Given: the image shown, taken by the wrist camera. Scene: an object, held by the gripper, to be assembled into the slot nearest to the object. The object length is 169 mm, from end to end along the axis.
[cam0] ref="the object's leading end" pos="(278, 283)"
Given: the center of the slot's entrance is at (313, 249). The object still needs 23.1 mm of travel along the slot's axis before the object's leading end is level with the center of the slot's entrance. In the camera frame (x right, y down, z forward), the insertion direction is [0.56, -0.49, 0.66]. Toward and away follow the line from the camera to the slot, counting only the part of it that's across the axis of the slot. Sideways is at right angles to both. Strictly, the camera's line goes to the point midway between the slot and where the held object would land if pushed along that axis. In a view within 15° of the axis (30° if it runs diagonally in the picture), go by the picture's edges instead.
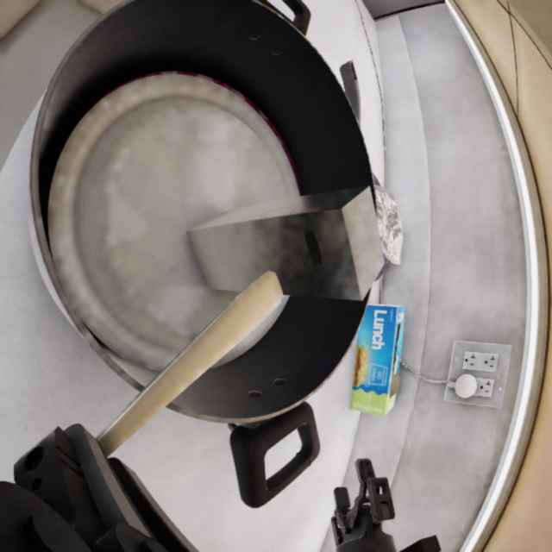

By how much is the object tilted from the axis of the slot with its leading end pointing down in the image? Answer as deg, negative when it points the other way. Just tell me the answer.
-0.7

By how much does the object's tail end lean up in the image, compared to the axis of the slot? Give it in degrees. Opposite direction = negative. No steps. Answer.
-0.7

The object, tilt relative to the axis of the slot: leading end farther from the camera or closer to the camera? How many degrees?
0.0 degrees

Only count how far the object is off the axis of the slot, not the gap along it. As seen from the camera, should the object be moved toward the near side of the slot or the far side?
near

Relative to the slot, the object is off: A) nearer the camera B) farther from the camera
B

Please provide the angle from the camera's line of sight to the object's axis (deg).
49.3 degrees

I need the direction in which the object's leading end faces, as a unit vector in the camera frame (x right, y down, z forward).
[0.55, -0.50, 0.66]

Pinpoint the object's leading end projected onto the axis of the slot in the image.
(284, 276)

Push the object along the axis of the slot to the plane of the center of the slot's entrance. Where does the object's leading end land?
(307, 256)
